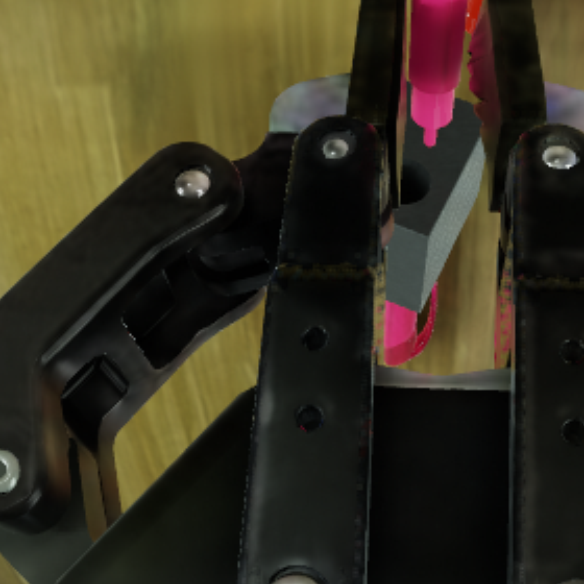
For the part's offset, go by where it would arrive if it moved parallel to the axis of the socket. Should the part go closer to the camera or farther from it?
Closer
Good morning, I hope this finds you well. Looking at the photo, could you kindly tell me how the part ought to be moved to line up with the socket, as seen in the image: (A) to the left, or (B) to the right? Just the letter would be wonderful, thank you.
A
